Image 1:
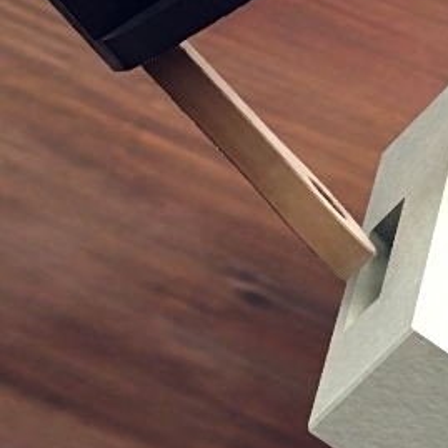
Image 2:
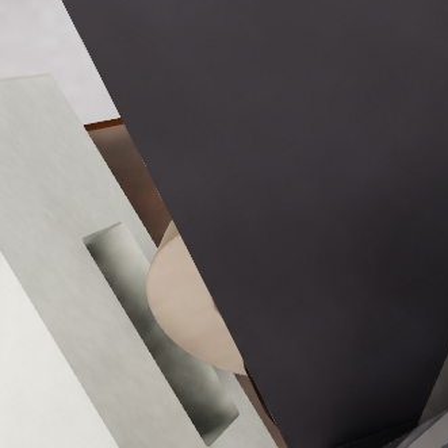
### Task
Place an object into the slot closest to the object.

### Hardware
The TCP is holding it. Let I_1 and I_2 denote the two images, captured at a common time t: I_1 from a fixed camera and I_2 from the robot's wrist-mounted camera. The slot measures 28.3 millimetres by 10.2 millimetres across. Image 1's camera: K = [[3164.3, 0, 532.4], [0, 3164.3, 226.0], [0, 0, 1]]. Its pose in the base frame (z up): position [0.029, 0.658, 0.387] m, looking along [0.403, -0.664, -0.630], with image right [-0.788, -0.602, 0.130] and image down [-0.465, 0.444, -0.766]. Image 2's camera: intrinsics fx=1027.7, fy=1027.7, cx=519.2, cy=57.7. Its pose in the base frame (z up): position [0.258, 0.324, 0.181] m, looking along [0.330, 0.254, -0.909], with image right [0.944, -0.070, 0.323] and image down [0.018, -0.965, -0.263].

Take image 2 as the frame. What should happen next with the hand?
Tilt the object's rear end 7° toward the top of the picture and 9° further from the camera, pivoting on its leading end. Roll it 27° clockwise, as seen from its rear end. Move the object 1.7 mm nearer to the camera. Then slide it straight in.
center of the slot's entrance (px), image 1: (374, 263)
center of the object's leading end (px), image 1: (361, 265)
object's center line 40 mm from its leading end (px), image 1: (199, 91)
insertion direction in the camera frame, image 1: [0.78, 0.56, 0.29]
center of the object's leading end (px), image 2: (178, 318)
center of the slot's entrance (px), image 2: (163, 329)
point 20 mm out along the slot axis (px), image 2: (301, 246)
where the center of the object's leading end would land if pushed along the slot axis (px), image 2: (169, 323)
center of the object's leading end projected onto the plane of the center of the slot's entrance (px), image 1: (368, 270)
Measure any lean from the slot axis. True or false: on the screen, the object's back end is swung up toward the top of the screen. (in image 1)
True
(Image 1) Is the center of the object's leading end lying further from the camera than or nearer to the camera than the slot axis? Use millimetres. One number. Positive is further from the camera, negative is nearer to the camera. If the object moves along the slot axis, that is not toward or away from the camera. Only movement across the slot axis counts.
+0.8
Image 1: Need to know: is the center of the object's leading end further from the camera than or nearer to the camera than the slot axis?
further
